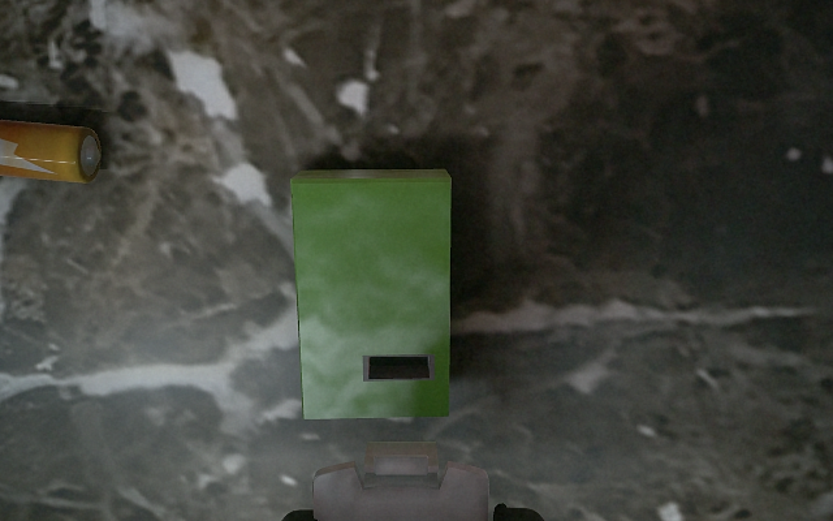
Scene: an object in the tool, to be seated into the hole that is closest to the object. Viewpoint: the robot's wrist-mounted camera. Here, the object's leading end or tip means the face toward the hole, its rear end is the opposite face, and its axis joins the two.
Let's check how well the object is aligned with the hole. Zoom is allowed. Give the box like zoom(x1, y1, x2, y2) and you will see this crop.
zoom(290, 301, 510, 521)
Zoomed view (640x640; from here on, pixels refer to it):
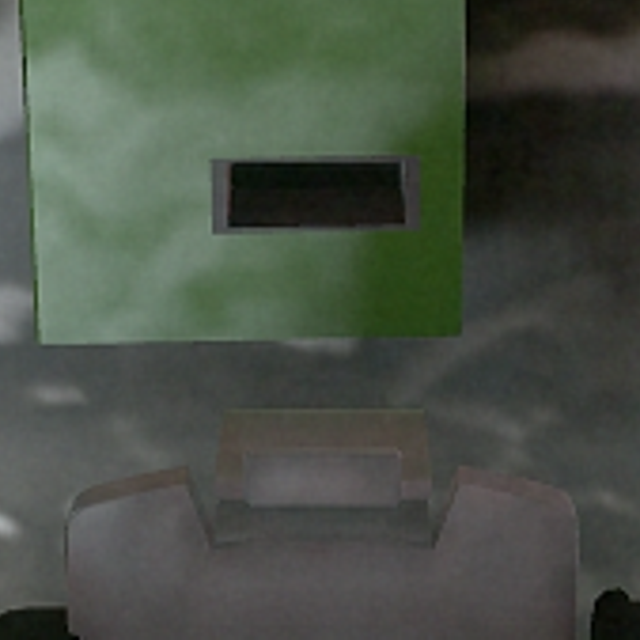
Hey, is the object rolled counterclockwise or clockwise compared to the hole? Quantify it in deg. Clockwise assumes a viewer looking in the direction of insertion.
Clockwise, 1 degree
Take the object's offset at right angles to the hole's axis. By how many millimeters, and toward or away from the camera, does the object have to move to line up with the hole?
2.8 mm toward the camera.
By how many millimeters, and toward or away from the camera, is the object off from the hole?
2.8 mm away from the camera.
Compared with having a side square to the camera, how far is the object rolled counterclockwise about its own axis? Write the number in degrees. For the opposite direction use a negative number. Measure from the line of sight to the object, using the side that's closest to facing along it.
0
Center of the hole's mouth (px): (316, 194)
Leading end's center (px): (324, 419)
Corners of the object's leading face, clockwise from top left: (224, 401), (423, 401), (422, 436), (224, 436)
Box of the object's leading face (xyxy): [224, 401, 423, 436]
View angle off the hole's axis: 23 degrees
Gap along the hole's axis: 23.0 mm
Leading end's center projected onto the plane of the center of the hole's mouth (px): (321, 235)
